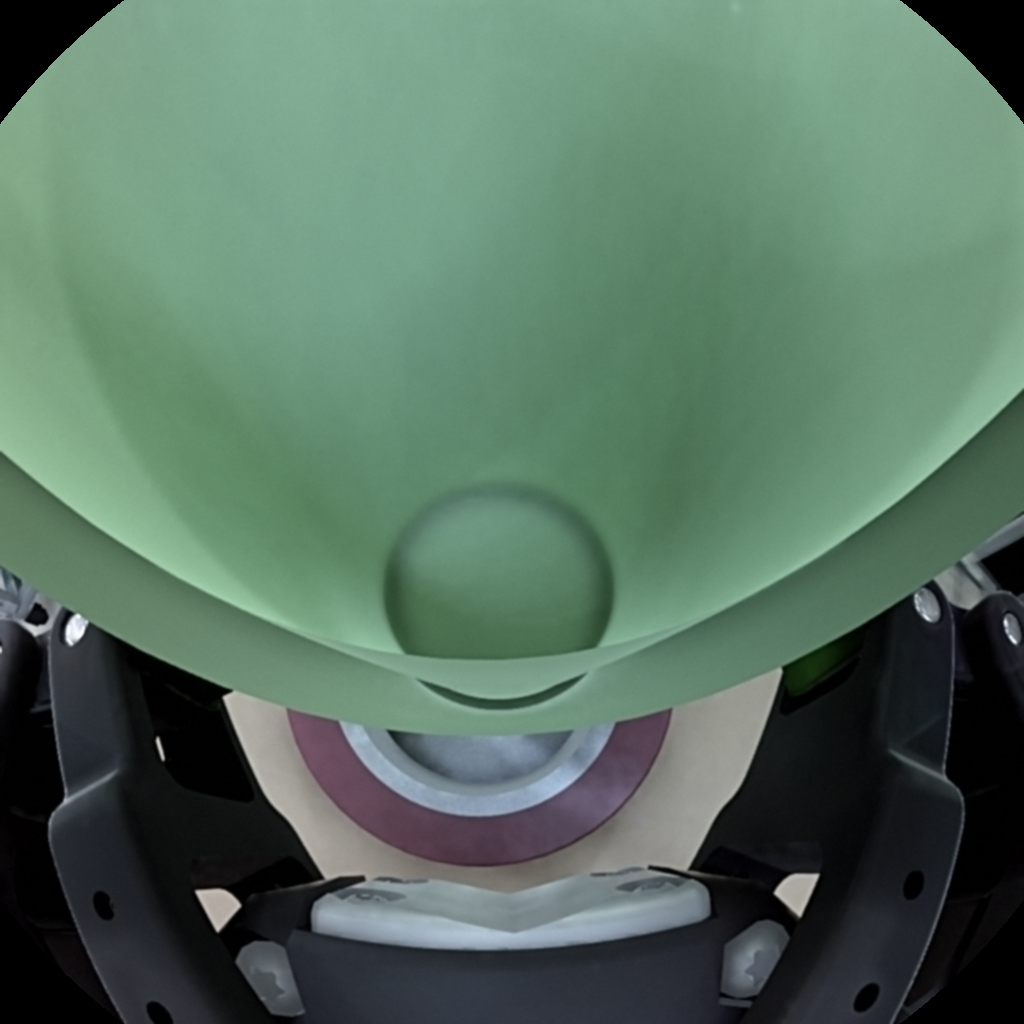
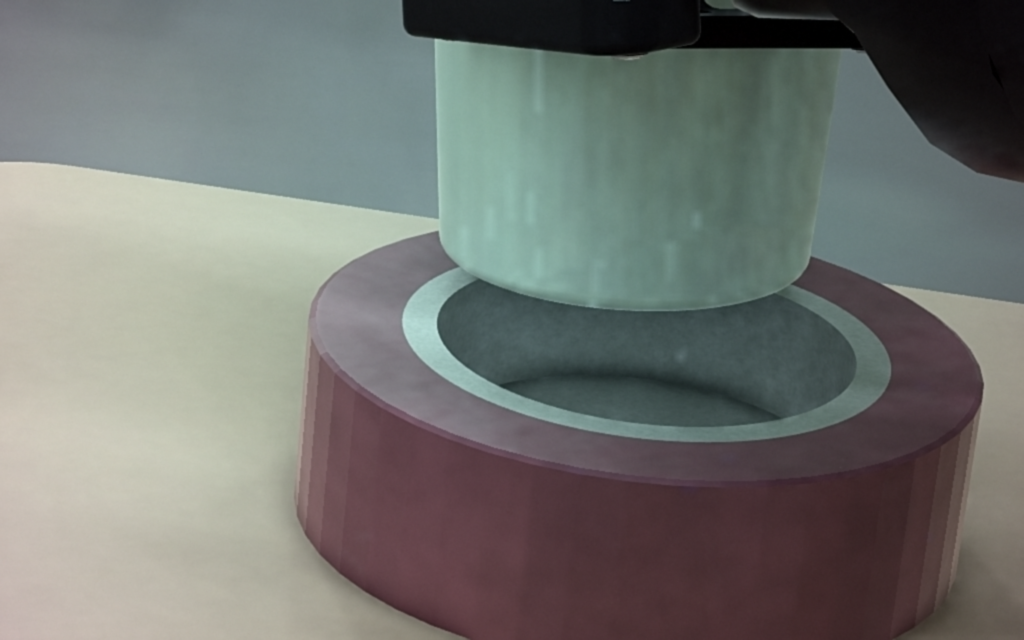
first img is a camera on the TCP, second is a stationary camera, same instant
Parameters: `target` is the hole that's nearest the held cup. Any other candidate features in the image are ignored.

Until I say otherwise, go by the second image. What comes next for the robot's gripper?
Tilt the held cup's top 3° right and 3° toward the camera, pivoting on its bottom. Shift the held cup 5.7 mm right and 21.3 mm toward the camera. Then slide it straight in.
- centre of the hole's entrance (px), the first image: (474, 668)
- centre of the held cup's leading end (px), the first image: (498, 590)
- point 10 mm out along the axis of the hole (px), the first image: (472, 665)
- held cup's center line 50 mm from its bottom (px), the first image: (495, 497)
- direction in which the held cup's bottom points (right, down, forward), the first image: [-0.02, 0.49, 0.87]
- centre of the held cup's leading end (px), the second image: (623, 255)
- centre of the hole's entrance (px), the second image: (646, 340)
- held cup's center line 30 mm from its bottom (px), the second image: (634, 93)
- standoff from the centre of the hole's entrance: 6.9 mm
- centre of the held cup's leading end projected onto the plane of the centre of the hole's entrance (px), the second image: (619, 291)
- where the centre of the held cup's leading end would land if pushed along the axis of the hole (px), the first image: (498, 596)
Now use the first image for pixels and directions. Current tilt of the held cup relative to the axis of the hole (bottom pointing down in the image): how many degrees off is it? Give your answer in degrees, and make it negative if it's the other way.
4
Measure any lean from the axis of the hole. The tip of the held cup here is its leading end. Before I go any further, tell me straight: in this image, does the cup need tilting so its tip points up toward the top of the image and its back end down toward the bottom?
Yes
